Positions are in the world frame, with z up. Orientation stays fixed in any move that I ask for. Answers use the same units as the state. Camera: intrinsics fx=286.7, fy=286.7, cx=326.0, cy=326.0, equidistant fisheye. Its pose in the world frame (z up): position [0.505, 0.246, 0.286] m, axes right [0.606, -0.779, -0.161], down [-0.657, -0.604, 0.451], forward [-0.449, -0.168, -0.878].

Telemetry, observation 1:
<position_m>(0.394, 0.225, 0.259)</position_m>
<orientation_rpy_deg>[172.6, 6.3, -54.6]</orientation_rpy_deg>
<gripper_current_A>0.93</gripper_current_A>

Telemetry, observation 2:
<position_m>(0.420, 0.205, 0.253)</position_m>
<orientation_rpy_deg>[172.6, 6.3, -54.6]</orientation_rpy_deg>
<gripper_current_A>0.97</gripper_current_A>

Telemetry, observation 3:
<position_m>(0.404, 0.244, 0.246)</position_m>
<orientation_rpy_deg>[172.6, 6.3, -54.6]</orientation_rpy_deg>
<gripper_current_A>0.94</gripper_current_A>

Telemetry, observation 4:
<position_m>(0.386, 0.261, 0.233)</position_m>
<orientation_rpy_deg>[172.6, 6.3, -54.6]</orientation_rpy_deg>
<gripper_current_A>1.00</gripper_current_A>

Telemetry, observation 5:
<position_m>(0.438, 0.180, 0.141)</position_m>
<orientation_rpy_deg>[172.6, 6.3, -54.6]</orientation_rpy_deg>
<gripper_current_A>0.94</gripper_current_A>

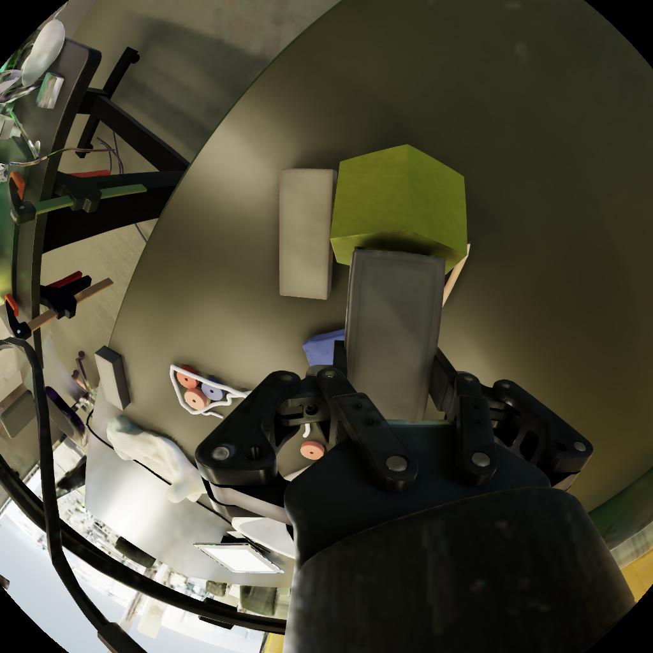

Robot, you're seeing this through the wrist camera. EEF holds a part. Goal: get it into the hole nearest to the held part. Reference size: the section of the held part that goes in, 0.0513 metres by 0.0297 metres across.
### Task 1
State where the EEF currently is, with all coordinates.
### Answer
(0.438, 0.180, 0.141)
